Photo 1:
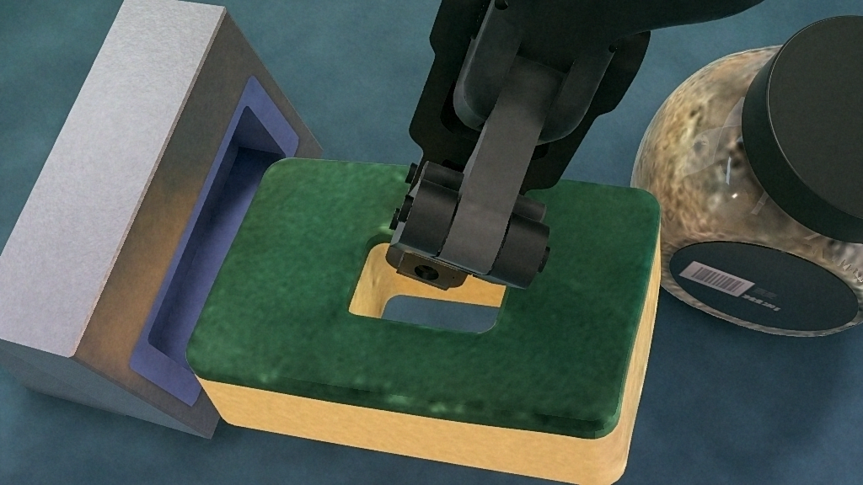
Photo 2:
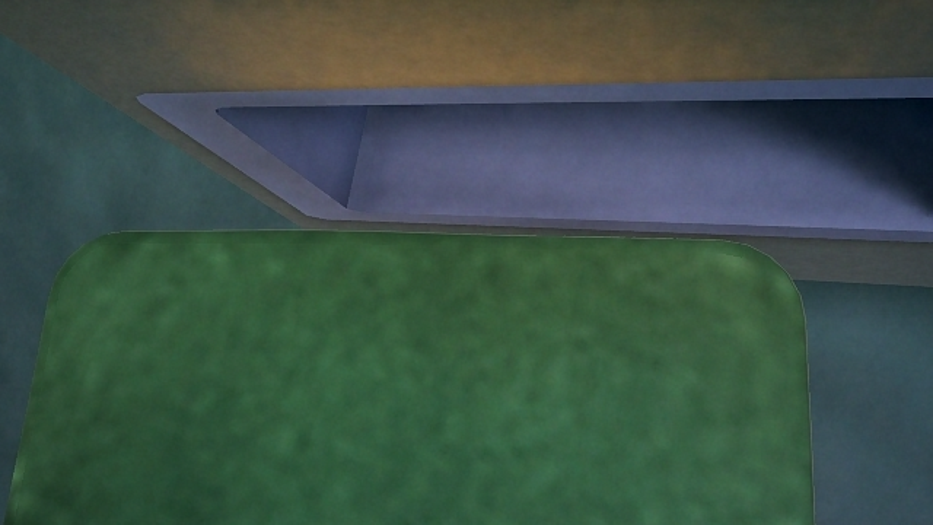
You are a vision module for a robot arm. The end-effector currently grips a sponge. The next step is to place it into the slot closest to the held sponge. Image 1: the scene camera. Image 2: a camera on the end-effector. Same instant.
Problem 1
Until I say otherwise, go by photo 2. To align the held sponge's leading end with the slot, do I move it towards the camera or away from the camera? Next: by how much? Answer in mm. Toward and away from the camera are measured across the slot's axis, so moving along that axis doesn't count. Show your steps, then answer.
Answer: Photo 2: leading end at x=440, y=271, slot at x=577, y=168
Photo 1: leading end at x=241, y=283, slot at x=222, y=241
Let g be the gap along the axis, d the offset away from photo 2's camera, and s the offset to the right in photo 2
s ≈ -12.3 mm
In photo 2 it looks 12.6 mm out along the axis: 0.94 g + 0.35 d + 0.02 s = 12.6
In photo 1 it looks 10.1 mm across the axis (down is positive): 0.67 d - 0.74 s = 10.1
Solving: g = 13.1 mm, d = 1.5 mm
Answer: towards, 1.5 mm

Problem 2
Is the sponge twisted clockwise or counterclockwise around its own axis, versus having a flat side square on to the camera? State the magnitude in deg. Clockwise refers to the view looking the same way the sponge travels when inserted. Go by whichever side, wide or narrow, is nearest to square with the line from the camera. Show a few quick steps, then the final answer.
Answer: Across its leading end, its midline runs from x=149, y=263 to x=762, y=279
Square to the camera, that would run from x=127, y=244 to x=750, y=297
So it's rolled about 12° counterclockwise
Answer: counterclockwise, 12°

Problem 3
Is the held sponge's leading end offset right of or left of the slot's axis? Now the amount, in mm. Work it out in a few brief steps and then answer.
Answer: Leading end at x=440, y=271, slot at x=577, y=168
Gap along the axis ≈ 13.1 mm
Pushed straight in, it lands at x=462, y=154
Its miss has a component of 115.5 px left
Scale that way ≈ 9.42 px/mm
Offset = 115.5 / 9.42 = 12.3 mm
Answer: left, 12.3 mm

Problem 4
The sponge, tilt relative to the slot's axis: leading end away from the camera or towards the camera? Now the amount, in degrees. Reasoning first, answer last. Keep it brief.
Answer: If it were straight, the sponge would be seen about 76° from end-on
It's seen about 74° from end-on
Its back end leans 76 - 74 = 2° towards the camera, so its leading end points away from the camera
Answer: away, 2°

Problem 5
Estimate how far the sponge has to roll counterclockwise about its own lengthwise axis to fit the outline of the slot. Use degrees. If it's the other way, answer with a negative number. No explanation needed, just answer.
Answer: 14
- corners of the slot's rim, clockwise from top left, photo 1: x=246, y=102, x=287, y=156, x=198, y=377, x=145, y=341
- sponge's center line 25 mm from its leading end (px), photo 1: x=325, y=294
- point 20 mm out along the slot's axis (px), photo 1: x=283, y=254
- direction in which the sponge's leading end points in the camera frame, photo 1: [-0.95, -0.11, 0.29]
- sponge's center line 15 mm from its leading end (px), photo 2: x=428, y=415
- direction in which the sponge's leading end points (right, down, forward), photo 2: [0.08, -0.96, 0.28]
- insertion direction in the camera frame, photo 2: [0.17, -0.95, 0.26]
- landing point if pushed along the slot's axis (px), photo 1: x=201, y=273

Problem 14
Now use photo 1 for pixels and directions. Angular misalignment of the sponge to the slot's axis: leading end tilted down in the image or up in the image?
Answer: down

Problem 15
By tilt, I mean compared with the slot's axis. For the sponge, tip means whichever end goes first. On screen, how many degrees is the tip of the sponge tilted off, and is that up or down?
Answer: 5°, down

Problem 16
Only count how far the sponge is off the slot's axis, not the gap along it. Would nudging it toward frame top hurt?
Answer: No

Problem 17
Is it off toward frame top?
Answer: No
